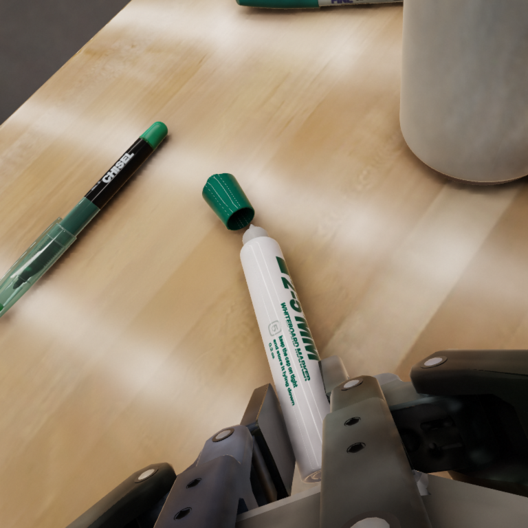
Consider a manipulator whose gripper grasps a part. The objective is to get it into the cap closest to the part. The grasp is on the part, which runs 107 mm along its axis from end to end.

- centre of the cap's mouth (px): (240, 219)
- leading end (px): (251, 224)
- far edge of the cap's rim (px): (245, 225)
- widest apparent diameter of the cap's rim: 30 px
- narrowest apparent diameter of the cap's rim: 17 px
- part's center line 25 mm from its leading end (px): (264, 266)
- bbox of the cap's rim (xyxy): [227, 207, 253, 229]
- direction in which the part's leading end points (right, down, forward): [-0.24, -0.75, 0.62]
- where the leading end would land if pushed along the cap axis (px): (245, 217)
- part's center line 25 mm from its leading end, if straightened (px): (279, 265)
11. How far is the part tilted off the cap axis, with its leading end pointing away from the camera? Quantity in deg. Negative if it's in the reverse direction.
+12
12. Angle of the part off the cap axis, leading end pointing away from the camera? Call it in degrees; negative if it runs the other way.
+12
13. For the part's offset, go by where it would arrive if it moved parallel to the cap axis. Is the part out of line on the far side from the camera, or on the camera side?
On the far side from the camera, 1.3 mm.
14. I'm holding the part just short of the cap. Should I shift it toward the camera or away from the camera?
I should shift it toward the camera.
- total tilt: 17°
